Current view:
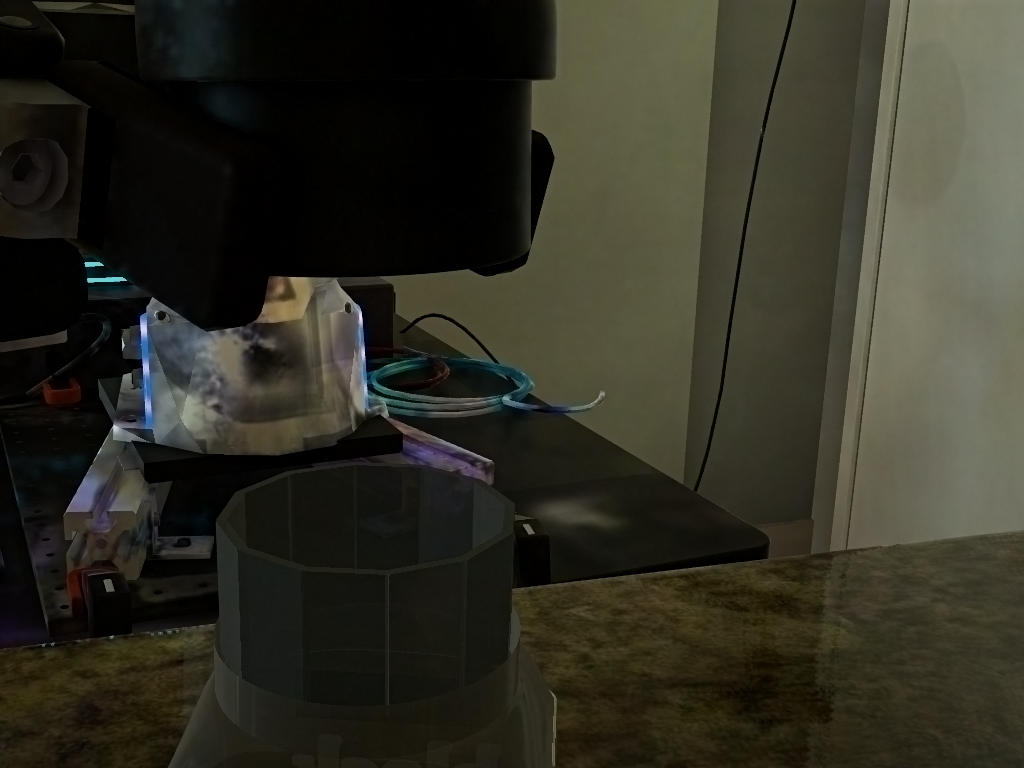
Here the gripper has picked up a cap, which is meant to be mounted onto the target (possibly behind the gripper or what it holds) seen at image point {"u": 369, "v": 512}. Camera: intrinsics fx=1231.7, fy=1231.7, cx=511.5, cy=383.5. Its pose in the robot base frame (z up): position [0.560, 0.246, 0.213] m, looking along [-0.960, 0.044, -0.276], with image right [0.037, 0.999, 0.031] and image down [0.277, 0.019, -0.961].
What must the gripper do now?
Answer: Tilt the cap's tail end 3° towards the camera, pivoting on its bottom. Shift the cap 1.6 mm right and 5.4 mm towards the camera. Then slide it straight on.
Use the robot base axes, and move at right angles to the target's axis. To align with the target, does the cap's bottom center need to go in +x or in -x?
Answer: +x
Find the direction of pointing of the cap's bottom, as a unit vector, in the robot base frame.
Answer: [0.05, 0.03, -1.00]
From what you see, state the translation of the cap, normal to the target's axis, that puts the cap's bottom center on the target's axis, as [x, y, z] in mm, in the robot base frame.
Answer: [5.3, 2.0, 0.0]
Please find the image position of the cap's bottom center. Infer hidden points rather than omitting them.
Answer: (356, 252)
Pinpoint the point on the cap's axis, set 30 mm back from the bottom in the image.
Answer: (348, 19)
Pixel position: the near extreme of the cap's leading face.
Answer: (355, 278)
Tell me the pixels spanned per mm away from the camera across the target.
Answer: 2.7
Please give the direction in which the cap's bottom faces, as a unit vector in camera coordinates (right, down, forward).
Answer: [0.00, 0.97, 0.23]
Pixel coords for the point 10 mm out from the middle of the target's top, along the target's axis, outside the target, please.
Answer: (369, 443)
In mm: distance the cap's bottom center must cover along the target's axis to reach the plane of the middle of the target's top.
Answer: 35.1 mm
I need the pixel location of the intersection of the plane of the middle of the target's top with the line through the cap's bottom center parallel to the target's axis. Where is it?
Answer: (357, 497)
